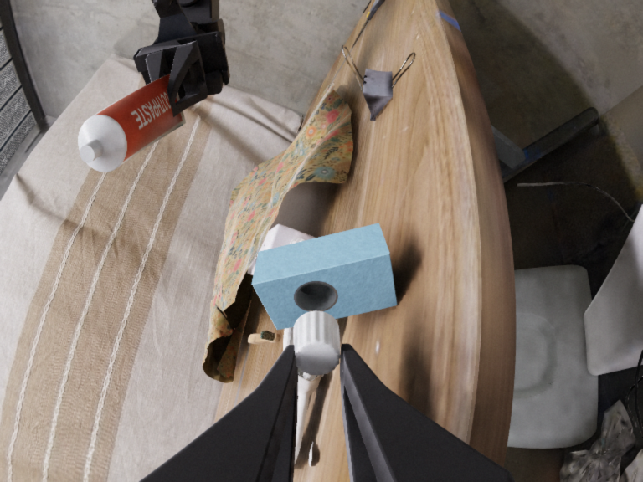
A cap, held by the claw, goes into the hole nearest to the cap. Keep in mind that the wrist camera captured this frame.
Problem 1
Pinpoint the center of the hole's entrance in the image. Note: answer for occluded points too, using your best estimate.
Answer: [315, 297]
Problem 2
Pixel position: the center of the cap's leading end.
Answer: [316, 330]
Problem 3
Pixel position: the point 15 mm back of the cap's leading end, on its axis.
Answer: [317, 354]
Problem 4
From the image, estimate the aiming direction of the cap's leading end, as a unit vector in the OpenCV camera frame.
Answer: [-0.03, -0.29, 0.96]
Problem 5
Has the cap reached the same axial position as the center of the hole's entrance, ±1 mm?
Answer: No
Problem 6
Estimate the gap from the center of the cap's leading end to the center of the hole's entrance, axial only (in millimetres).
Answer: 27.4 mm
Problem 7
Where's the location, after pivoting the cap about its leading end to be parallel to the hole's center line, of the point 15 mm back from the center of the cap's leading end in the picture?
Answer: [317, 363]
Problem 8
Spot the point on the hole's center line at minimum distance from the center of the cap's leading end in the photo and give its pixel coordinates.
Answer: [317, 345]
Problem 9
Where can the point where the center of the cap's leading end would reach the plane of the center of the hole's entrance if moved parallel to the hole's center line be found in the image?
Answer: [314, 281]
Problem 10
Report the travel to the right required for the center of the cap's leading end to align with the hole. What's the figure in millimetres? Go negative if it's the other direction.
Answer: 0.3
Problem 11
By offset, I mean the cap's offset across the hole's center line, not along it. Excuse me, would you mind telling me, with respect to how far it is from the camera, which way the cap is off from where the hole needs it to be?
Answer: Too near the camera
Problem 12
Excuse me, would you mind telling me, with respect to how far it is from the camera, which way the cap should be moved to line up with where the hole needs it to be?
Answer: Farther from the camera
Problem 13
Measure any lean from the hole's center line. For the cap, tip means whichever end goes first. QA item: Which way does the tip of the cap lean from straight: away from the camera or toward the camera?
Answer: The tip leans 17.3° away from the camera.
